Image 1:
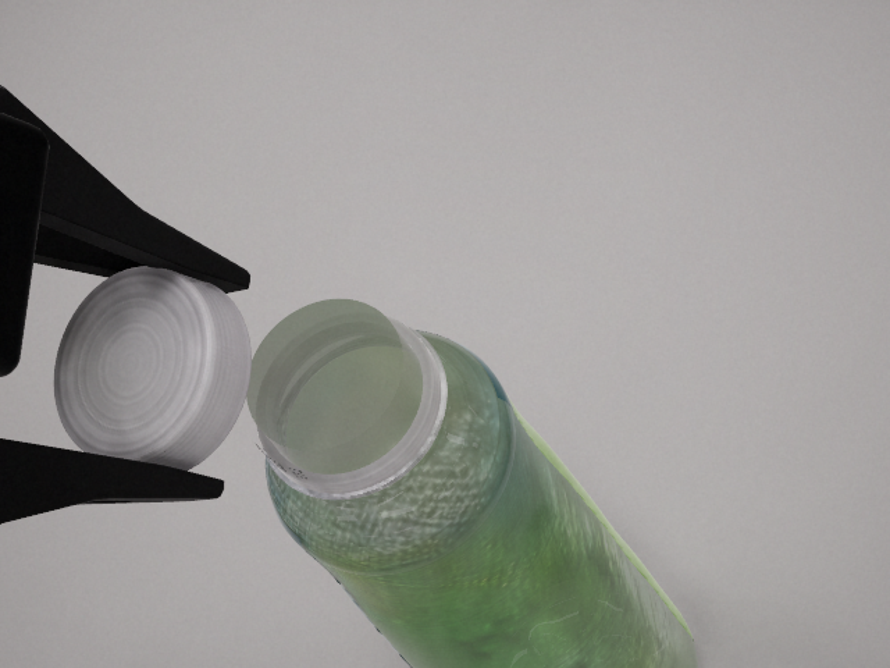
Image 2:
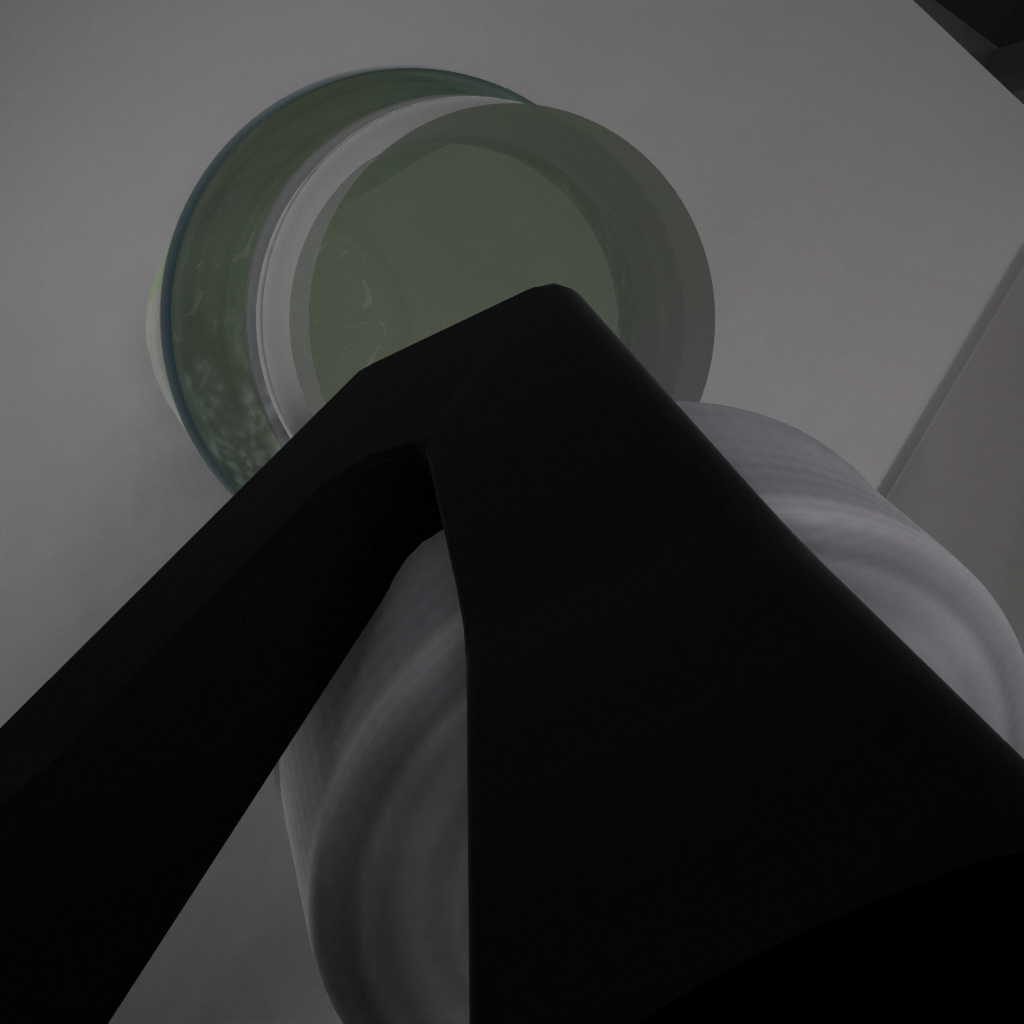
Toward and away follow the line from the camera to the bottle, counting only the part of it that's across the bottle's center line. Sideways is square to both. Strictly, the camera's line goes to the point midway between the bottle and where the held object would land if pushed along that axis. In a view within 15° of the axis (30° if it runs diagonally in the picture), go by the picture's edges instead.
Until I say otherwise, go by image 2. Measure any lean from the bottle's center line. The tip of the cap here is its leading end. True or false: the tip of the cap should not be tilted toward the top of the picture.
True

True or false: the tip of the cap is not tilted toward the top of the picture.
False

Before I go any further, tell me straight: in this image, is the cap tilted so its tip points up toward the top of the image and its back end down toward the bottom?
Yes

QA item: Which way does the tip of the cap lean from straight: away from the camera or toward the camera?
The tip leans 6° toward the camera.

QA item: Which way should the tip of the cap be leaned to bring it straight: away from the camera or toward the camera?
The tip should be leaned 6° away from the camera.

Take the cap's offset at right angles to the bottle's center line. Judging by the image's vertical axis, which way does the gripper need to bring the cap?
Up
